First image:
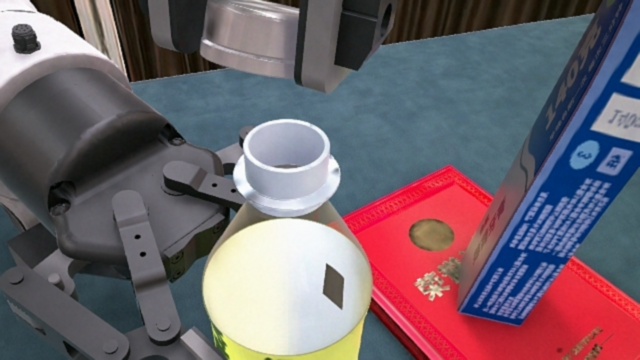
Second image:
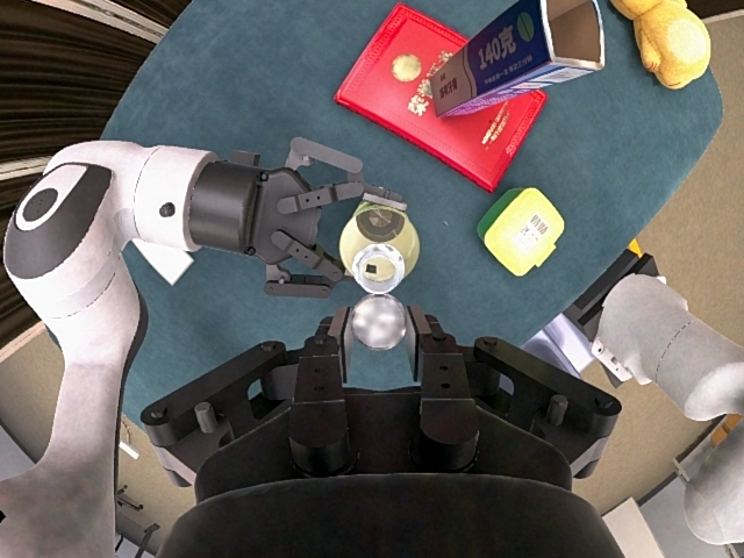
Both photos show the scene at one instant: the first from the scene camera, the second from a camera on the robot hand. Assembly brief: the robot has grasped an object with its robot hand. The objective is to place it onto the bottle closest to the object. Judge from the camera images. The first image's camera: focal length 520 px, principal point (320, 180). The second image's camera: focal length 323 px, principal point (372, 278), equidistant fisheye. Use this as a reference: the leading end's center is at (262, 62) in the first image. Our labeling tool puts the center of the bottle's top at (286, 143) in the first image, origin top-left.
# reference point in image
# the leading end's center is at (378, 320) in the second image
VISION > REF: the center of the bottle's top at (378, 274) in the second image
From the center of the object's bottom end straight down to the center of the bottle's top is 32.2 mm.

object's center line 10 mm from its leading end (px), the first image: (269, 17)
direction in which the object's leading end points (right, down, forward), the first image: [-0.19, 0.91, 0.37]
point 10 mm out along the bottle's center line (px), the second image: (378, 281)
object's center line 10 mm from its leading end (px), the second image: (378, 322)
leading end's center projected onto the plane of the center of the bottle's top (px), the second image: (379, 294)
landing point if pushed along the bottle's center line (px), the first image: (266, 169)
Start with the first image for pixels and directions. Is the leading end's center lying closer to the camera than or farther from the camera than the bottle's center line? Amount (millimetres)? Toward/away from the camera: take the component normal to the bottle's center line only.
11.3 mm closer
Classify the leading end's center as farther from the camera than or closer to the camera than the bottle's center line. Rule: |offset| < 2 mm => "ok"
closer
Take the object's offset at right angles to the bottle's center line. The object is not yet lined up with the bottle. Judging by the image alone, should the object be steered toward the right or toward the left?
Toward the right
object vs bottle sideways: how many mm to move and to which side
5.8 mm, right
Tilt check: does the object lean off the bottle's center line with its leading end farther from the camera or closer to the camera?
closer
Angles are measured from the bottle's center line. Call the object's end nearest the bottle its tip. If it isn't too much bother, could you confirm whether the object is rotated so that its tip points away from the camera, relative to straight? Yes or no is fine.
No
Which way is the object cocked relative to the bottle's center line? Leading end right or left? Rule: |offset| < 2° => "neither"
left
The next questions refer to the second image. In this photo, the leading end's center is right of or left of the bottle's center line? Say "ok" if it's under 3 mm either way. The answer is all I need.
ok
